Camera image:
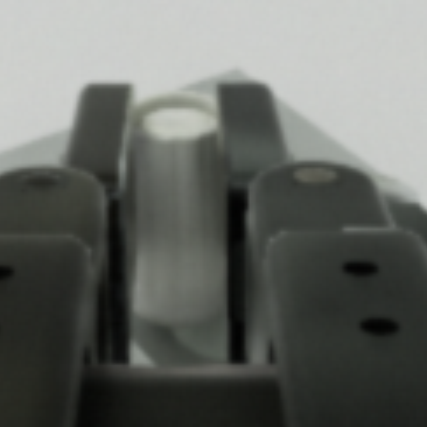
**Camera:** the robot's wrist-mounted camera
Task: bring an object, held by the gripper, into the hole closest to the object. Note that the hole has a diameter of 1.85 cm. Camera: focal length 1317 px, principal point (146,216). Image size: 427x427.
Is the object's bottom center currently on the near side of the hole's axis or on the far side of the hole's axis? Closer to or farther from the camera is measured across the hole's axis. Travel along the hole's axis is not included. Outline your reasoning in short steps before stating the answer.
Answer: Bottom at (182,298), hole at (236,313)
Gap along the axis ≈ 0.7 mm
Pushed straight in, it lands at (182,302)
Its miss has a component of 12.0 px to the far side
Scale that way ≈ 4.88 px/mm
Offset = 12.0 / 4.88 = 2.5 mm
Answer: Far side
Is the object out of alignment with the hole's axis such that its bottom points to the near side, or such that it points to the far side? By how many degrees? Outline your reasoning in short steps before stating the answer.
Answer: Bottom at (182,298)
20 mm back along its center line: (178,169)
If it were straight, that would be at (178,177)
The difference has a component of 9.0 px to the far side
At about 4.54 px/mm, that's 9.0 / 4.54 = 2.0 mm
Its upper end leans asin(2.0 / 20) = 6° that way, so its bottom points to the near side
Answer: Near side, 6°
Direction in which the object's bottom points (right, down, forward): [0.04, 0.85, 0.52]
